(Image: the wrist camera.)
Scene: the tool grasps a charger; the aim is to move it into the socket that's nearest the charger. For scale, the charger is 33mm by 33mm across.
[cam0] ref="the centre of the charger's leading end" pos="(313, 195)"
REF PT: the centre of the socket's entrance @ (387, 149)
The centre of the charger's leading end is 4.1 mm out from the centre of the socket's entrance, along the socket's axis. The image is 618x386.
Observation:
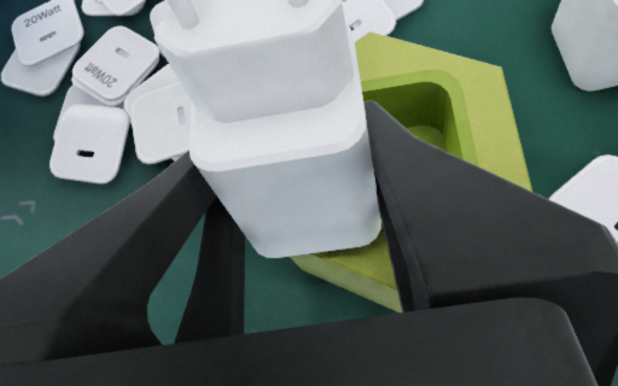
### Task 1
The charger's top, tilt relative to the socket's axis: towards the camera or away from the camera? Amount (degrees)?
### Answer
away, 8°
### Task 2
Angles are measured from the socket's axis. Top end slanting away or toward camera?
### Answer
away
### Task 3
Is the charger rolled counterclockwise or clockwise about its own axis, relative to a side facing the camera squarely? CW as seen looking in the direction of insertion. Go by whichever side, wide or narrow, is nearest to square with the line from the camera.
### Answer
clockwise
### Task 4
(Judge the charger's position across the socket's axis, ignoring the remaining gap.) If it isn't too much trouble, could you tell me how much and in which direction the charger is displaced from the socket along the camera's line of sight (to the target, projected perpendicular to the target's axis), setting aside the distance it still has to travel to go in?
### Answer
8 mm toward the camera
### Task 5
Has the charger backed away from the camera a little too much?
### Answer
No
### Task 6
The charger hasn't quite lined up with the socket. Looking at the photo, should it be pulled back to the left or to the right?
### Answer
It should be pulled back to the right.
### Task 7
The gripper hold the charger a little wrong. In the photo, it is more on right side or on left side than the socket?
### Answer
Left side
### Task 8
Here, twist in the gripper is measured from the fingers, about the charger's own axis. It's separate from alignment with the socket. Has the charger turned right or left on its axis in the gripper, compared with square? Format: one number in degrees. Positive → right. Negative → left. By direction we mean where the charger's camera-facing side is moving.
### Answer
-1
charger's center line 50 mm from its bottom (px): (264, 64)
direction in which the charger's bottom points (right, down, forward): [0.18, 0.47, 0.86]
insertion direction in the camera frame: [0.19, 0.34, 0.92]
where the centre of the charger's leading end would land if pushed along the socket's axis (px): (315, 200)
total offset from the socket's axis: 24 mm
